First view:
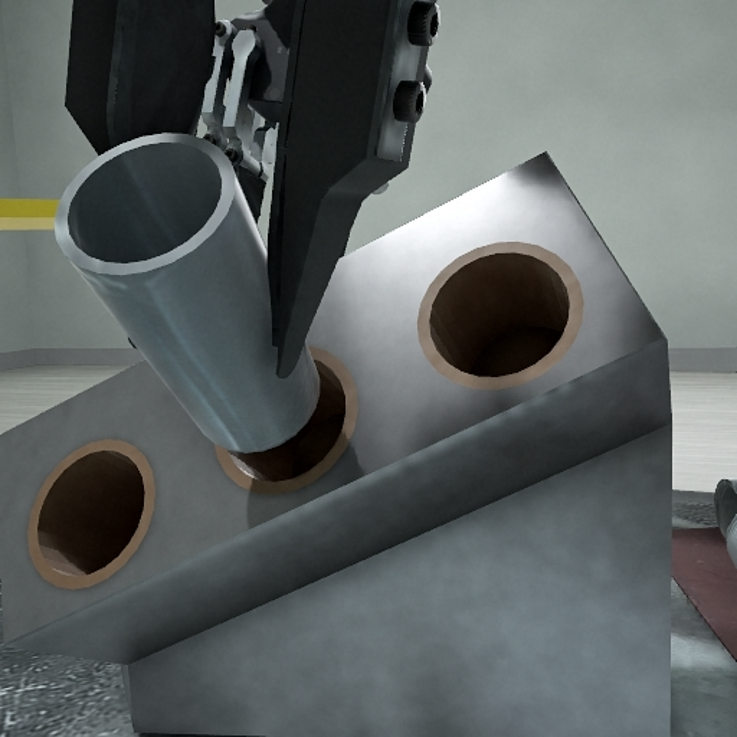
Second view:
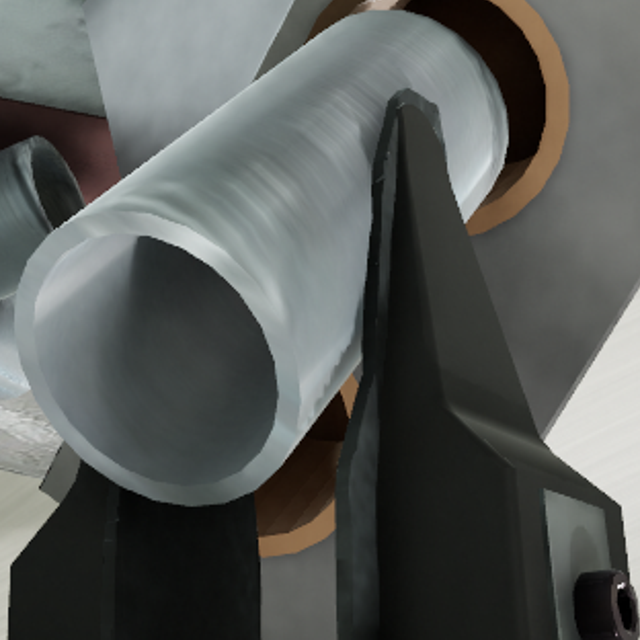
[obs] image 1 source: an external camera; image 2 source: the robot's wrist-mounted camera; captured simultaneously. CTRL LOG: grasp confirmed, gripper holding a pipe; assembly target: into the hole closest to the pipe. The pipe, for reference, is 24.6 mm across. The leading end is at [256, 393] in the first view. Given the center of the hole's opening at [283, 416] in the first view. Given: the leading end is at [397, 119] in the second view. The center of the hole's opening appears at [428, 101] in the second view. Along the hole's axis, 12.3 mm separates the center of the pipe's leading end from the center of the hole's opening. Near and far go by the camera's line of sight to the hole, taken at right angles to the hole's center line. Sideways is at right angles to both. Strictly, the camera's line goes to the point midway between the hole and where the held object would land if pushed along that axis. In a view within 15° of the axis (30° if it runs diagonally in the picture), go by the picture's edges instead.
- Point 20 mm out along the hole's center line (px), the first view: [234, 377]
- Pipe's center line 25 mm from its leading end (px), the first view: [214, 320]
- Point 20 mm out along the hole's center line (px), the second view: [381, 129]
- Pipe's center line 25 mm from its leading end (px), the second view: [303, 212]
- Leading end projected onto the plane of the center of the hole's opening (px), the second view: [425, 102]
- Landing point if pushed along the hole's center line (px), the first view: [285, 417]

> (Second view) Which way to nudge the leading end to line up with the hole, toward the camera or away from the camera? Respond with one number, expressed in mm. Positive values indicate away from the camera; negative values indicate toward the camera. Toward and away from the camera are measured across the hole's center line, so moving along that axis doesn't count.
-0.4

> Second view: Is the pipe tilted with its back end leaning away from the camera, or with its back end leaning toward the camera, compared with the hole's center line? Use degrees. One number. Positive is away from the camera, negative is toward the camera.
11

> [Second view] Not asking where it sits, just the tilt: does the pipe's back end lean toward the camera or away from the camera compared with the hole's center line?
Away

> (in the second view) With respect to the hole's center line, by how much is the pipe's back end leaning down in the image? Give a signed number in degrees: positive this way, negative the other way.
6

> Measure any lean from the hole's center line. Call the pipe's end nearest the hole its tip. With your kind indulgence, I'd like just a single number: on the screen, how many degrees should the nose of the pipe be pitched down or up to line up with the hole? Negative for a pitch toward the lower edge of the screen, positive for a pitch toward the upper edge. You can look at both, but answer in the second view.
-6°
